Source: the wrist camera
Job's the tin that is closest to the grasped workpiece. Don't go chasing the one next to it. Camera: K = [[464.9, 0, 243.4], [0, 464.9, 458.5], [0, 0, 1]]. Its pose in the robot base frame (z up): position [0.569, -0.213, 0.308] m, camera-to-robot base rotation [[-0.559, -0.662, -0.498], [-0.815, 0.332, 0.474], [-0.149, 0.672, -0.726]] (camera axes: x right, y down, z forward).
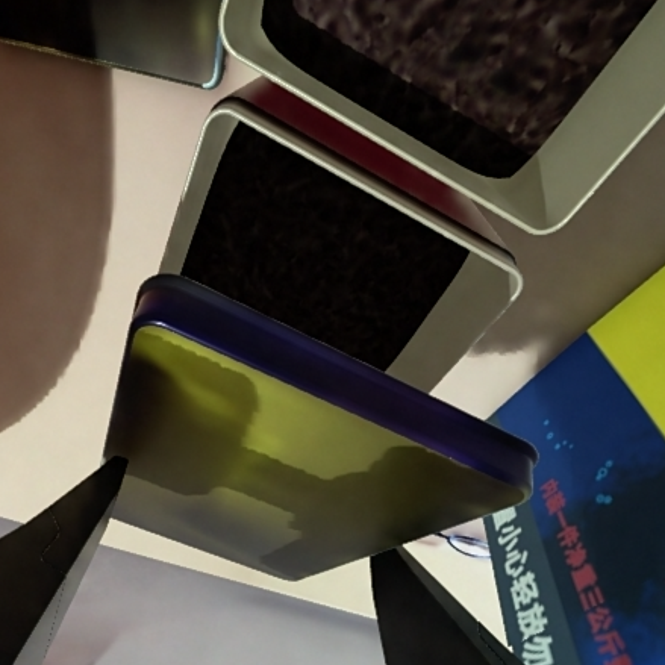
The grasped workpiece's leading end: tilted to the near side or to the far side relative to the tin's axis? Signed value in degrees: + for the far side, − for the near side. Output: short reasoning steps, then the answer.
If it were straight, the grasped workpiece would be seen about 45° from end-on
It's seen about 63° from end-on
Its tail end leans 63 - 45 = 18° to the far side, so its leading end points to the near side
So: -18
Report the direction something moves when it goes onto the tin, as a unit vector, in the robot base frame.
[0.00, 0.00, -1.00]
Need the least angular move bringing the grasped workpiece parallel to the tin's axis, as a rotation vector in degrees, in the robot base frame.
[15, 11, 0]
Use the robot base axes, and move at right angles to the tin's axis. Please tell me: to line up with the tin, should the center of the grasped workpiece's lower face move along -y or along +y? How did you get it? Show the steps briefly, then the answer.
Move right ≈ -0.4 mm, along [-0.66, -0.75, 0.00]
Move to the far side ≈ -18.7 mm, along [-0.75, 0.66, 0.00]
y: -0.4 × -0.75 + -18.7 × 0.66 = -12.0 mm
So: -y
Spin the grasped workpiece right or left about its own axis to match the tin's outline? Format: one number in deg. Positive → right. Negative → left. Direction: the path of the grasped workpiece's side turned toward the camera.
-1
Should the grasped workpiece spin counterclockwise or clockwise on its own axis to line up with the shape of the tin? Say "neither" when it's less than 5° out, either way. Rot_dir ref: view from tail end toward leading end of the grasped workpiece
neither
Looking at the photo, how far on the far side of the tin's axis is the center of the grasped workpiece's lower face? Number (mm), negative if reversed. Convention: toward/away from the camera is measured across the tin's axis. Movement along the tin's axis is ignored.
18.7
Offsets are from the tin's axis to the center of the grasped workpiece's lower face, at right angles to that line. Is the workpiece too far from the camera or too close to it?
Too far from the camera, by 18.7 mm.
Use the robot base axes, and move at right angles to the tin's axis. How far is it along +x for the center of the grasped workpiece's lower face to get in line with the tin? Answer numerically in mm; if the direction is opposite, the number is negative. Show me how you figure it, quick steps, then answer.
Move right ≈ -0.4 mm, along [-0.66, -0.75, 0.00]
Move to the far side ≈ -18.7 mm, along [-0.75, 0.66, 0.00]
x: -0.4 × -0.66 + -18.7 × -0.75 = 14.3 mm
So: 14.3
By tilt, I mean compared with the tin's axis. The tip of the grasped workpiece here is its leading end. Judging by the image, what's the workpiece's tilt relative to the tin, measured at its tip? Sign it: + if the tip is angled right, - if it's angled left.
4°
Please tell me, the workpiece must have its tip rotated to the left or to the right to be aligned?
To the left.
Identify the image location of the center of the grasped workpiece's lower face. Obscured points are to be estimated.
[256, 475]
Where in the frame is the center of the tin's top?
[272, 383]
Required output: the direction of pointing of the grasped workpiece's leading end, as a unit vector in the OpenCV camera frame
[0.24, -0.85, 0.47]
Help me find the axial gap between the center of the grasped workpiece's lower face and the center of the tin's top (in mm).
24.1
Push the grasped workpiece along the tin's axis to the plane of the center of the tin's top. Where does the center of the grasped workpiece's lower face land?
[265, 427]
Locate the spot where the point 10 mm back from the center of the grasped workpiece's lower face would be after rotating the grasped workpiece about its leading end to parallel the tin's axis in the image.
[251, 498]
